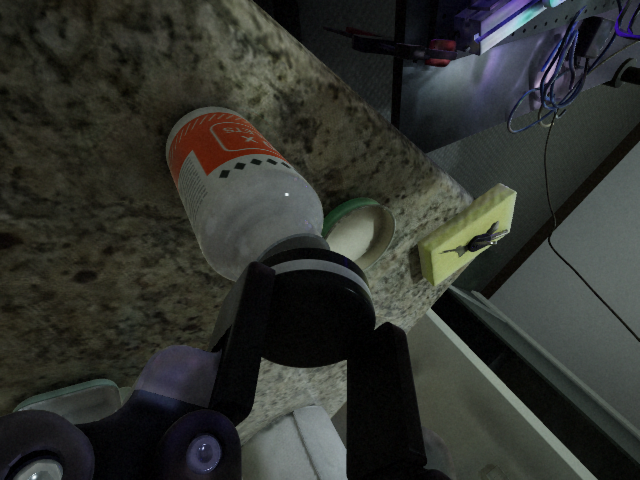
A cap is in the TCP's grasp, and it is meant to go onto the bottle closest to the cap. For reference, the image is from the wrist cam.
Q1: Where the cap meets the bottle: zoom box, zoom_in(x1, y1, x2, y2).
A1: zoom_in(220, 180, 420, 380)
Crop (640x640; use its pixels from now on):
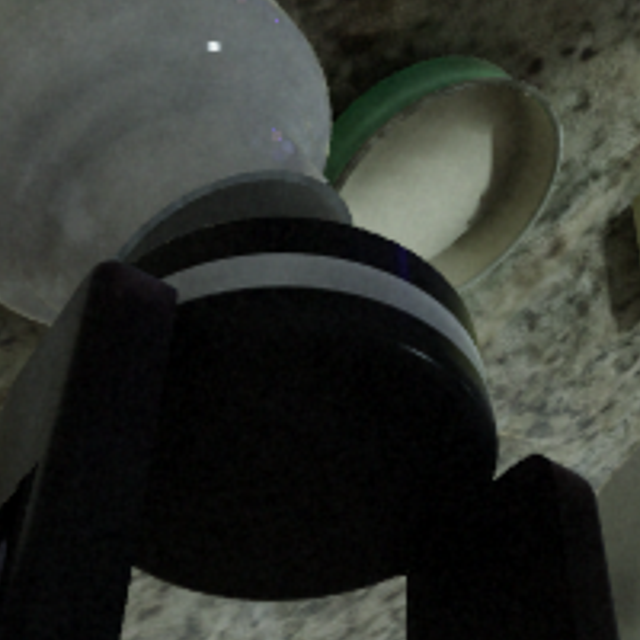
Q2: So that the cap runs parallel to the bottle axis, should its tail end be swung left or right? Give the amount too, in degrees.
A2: 23° right
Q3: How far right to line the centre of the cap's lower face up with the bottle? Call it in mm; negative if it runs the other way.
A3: 0
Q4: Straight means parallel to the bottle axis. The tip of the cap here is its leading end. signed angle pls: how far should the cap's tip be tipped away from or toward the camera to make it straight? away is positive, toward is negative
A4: -13°
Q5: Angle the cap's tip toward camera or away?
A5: toward
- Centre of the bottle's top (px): (229, 289)
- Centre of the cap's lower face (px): (279, 369)
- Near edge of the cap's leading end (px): (205, 222)
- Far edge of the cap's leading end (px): (338, 487)
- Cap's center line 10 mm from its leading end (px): (280, 447)
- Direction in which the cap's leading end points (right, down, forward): [-0.04, -0.60, 0.80]
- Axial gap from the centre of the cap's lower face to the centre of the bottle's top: 13 mm
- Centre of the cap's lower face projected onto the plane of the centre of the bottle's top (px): (227, 289)
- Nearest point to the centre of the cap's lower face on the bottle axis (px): (281, 369)
